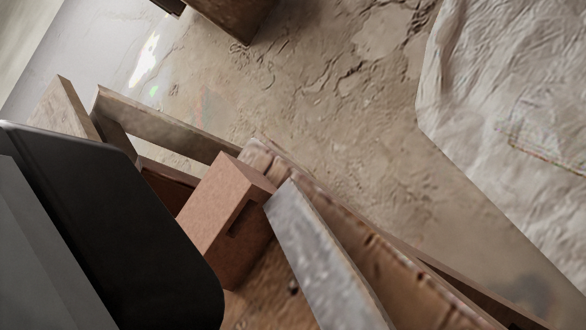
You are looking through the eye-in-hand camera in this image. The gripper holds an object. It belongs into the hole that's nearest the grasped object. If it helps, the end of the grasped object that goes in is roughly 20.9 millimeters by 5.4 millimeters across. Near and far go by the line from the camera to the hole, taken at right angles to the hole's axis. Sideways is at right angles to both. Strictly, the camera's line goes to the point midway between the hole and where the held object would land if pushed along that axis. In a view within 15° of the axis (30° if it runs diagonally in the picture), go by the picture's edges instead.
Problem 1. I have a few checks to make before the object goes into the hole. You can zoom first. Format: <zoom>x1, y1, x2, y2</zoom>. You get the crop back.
<zoom>220, 100, 430, 310</zoom>
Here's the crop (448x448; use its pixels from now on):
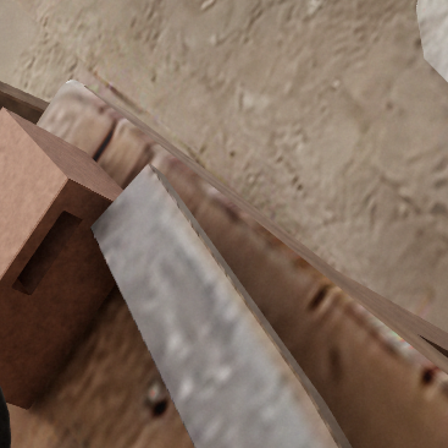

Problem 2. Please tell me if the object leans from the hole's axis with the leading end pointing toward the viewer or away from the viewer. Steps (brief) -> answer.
If it were straight, the object would be seen about 39° from end-on
It's seen about 33° from end-on
Its back end leans 39 - 33 = 6° toward the viewer, so its leading end points away from the viewer
Answer: away

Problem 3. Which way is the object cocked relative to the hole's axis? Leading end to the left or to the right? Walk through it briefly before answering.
Leading end at (126, 198)
50 mm back along its center line: (197, 322)
If it were straight, that would be at (239, 313)
The difference has a component of 37.4 px to the left
At about 5.19 px/mm, that's 37.4 / 5.19 = 7.2 mm
Its back end leans asin(7.2 / 50) = 8° that way, so its leading end points to the right
Answer: right

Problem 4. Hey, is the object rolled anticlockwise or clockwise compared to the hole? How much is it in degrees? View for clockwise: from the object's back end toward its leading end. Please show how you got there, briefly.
Across its leading end, its midline runs from (97, 227) to (156, 168)
Matched to the hole, that would run from (101, 230) to (152, 165)
So it's rolled about 8° clockwise
Answer: 8 deg clockwise
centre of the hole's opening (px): (46, 253)
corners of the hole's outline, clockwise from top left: (63, 209), (82, 219), (30, 296), (10, 287)
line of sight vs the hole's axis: 38 deg
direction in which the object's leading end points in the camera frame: [-0.29, -0.43, 0.85]
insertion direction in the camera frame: [-0.46, -0.41, 0.79]
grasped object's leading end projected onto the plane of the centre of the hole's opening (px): (121, 193)
